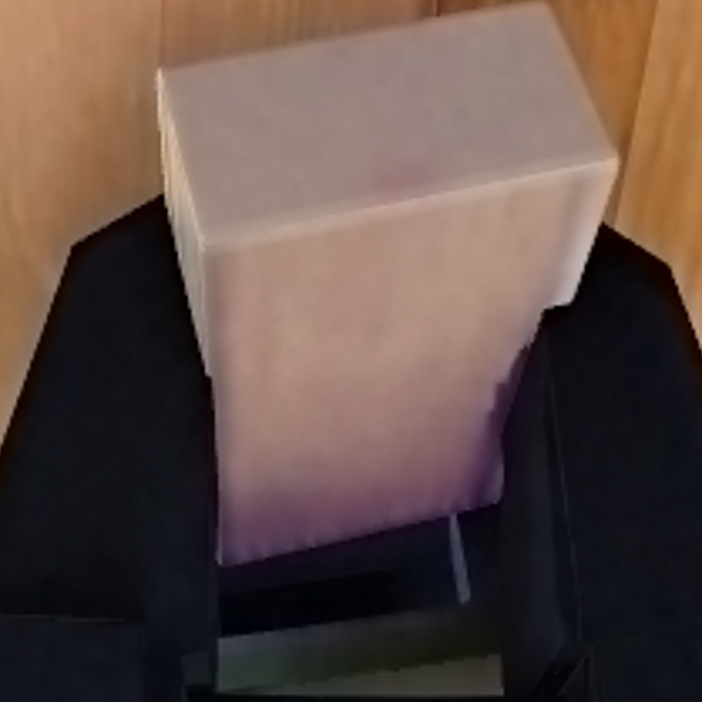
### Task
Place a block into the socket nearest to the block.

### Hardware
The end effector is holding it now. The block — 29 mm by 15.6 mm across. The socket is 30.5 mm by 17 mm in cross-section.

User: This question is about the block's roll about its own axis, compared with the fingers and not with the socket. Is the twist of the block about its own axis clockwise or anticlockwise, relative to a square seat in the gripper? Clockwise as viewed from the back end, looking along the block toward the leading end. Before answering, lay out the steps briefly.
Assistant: Across its leading end, its midline runs from (202, 502) to (477, 439)
Square in the fingers, that would run from (199, 467) to (483, 472)
So it's rolled about 15° anticlockwise
So: anticlockwise
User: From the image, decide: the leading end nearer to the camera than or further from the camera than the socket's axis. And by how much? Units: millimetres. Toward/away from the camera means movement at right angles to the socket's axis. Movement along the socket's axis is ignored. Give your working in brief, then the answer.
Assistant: Leading end at (341, 470), socket at (313, 547)
Gap along the axis ≈ 7.1 mm
Pushed straight in, it lands at (347, 496)
Its miss has a component of 40.1 px further from the camera
Scale that way ≈ 8.81 px/mm
Offset = 40.1 / 8.81 = 4.6 mm
So: further, 4.6 mm
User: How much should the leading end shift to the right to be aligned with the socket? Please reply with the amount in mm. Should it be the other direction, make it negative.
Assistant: -4.8
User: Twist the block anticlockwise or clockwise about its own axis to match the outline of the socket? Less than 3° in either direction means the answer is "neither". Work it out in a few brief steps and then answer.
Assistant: Across its leading end, its midline runs from (202, 502) to (477, 439)
Matched to the socket, that would run from (199, 483) to (481, 456)
So it's rolled about 8° anticlockwise
So: clockwise
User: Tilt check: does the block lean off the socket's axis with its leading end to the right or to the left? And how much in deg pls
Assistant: left, 8°
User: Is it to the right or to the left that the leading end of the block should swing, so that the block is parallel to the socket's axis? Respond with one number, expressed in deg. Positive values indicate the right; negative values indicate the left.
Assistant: 8
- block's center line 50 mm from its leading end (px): (373, 194)
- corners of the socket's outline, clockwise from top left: (164, 493), (445, 451), (471, 601), (177, 643)
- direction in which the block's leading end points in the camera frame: [-0.05, 0.54, 0.84]
